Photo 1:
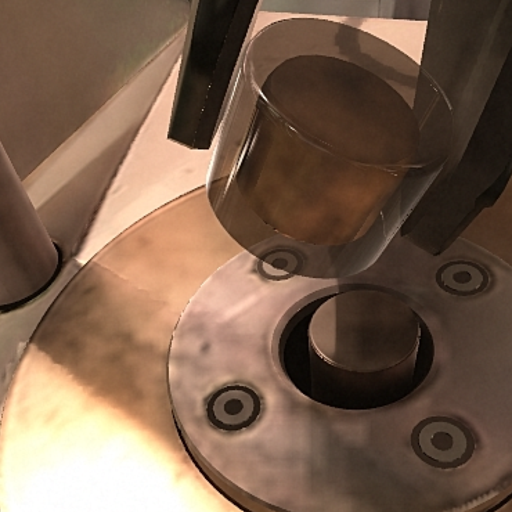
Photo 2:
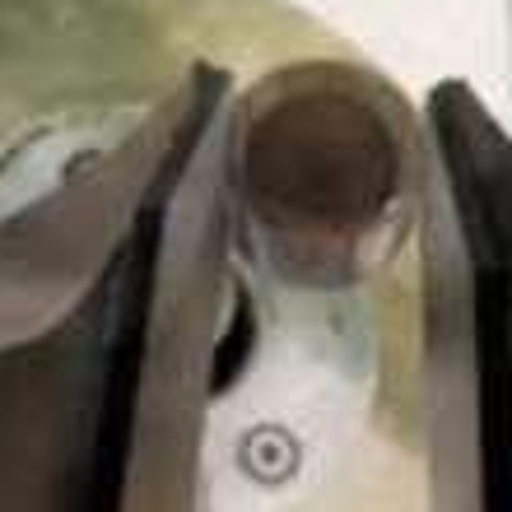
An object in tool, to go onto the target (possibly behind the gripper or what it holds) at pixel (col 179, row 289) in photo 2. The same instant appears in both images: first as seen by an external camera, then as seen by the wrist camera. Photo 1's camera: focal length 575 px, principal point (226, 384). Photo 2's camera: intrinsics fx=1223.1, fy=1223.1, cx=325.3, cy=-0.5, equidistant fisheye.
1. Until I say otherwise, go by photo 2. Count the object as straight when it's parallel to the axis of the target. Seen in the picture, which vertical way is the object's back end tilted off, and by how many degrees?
Up, 2°
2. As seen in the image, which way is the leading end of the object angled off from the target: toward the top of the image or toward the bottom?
bottom
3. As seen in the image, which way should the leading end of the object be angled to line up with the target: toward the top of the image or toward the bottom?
top
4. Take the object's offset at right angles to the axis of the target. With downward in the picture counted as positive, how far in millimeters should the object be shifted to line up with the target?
+4 mm
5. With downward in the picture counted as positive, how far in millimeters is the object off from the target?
-4 mm
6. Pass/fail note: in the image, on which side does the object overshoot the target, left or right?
Right
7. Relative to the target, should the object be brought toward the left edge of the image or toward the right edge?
It should be brought toward the left edge.
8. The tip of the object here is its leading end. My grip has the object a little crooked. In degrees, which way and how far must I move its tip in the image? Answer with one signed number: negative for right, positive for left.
25°
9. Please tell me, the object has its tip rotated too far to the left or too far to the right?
Too far to the right.
